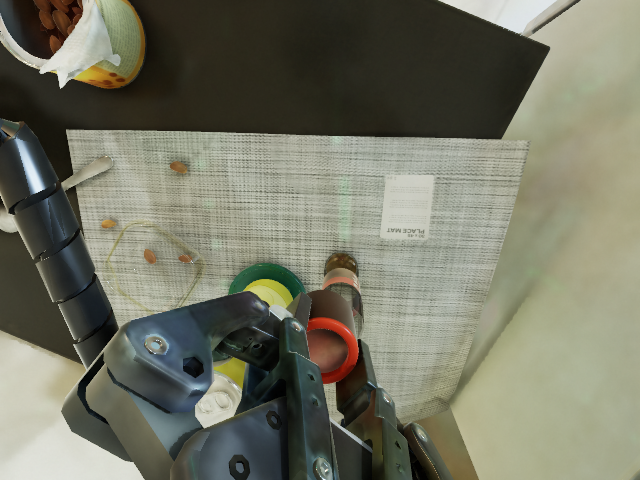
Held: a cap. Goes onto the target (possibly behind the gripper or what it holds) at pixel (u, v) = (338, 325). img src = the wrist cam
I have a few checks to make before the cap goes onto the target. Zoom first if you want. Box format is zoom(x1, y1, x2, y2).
zoom(270, 250, 400, 380)
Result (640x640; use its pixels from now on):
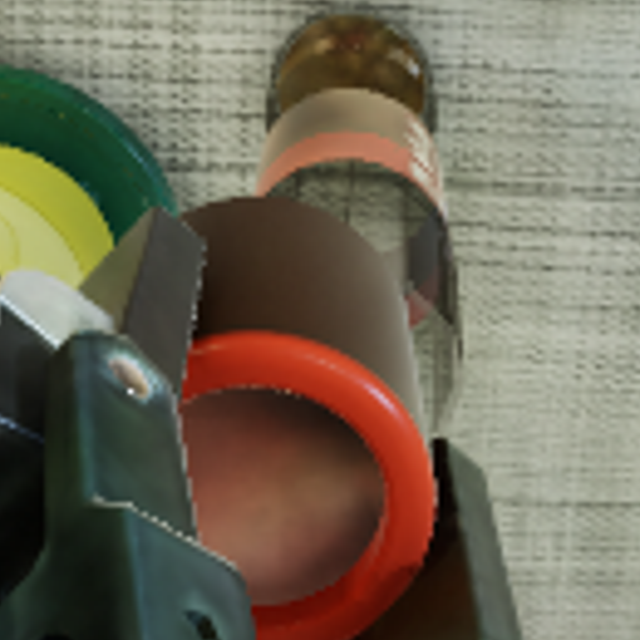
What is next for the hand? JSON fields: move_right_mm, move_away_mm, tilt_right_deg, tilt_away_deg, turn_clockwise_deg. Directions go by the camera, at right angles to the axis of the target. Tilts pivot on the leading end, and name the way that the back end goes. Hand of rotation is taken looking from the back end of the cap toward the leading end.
{"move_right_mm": 10.9, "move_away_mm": 7.3, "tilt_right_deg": -3, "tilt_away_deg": 2, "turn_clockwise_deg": 0}
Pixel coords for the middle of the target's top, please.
(337, 373)
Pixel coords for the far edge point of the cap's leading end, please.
(240, 472)
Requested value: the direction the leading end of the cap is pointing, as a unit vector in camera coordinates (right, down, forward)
[0.05, -0.22, 0.97]
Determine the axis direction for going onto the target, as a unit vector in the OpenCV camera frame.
[0.11, -0.25, 0.96]
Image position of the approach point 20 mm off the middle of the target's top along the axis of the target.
(329, 462)
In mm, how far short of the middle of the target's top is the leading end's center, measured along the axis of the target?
6.5 mm
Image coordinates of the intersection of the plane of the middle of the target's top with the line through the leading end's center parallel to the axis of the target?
(262, 311)
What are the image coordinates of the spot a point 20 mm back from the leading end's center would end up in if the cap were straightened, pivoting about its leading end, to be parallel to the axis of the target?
(240, 424)
